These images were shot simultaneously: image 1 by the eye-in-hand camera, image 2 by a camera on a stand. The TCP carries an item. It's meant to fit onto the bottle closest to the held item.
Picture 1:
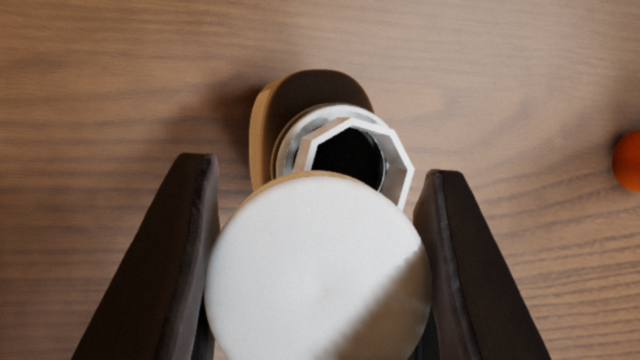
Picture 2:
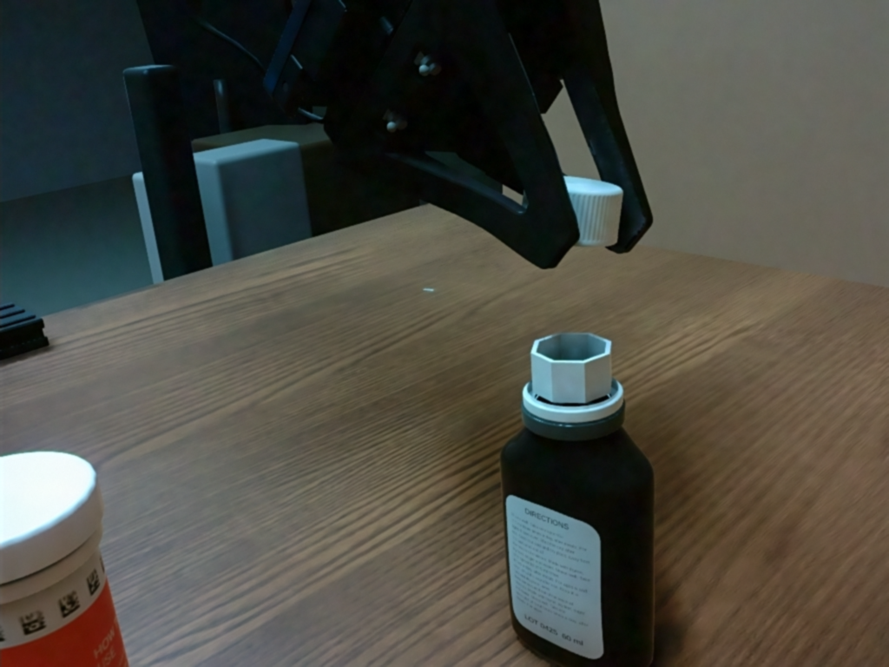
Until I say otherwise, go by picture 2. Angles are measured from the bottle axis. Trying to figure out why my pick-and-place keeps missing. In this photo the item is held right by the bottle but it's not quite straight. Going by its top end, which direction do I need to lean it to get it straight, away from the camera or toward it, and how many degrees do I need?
Toward the camera, 4.6°
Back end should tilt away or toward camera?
toward
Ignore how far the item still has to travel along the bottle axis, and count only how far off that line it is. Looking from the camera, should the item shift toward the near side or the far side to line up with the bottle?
Near side
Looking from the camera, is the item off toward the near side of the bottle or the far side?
Far side
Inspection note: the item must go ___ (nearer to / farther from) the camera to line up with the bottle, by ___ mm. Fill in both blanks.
Nearer to, 17.8 mm
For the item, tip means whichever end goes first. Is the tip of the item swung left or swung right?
It's swung left.
